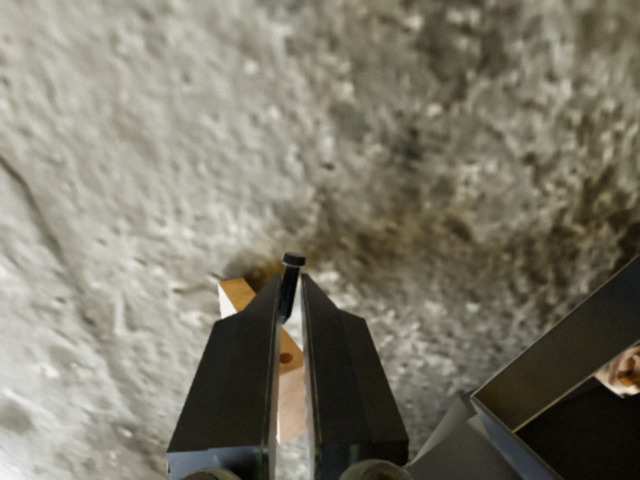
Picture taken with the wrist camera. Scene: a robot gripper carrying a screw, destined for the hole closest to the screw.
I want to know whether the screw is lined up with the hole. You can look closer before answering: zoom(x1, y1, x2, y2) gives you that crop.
zoom(210, 220, 410, 420)
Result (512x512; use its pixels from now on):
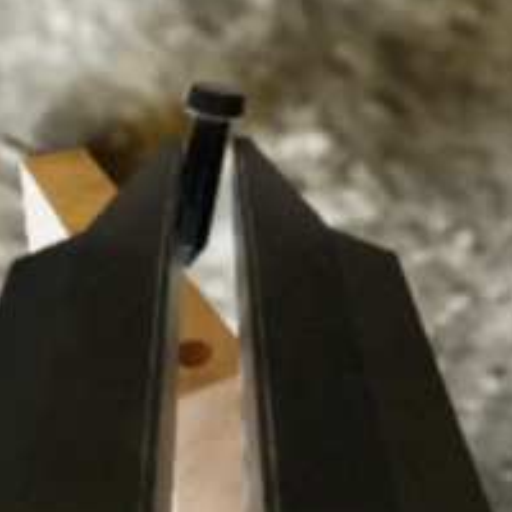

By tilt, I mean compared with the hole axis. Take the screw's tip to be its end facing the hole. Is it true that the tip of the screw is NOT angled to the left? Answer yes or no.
no

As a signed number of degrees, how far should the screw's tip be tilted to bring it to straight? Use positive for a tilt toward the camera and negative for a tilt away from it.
-12.0°

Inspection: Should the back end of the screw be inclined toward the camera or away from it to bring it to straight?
The back end should be inclined 12.0° toward the camera.

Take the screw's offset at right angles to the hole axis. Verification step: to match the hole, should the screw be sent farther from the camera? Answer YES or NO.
YES

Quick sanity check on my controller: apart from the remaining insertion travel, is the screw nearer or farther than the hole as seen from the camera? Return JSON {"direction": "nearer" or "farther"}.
{"direction": "nearer"}
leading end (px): (184, 266)
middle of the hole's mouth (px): (192, 353)
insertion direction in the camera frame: [-0.02, 0.94, 0.33]
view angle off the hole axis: 50.1°
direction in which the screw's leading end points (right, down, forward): [-0.19, 0.98, 0.11]

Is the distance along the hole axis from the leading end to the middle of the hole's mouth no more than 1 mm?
no
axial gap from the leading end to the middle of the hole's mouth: 16.8 mm
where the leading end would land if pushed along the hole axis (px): (187, 379)
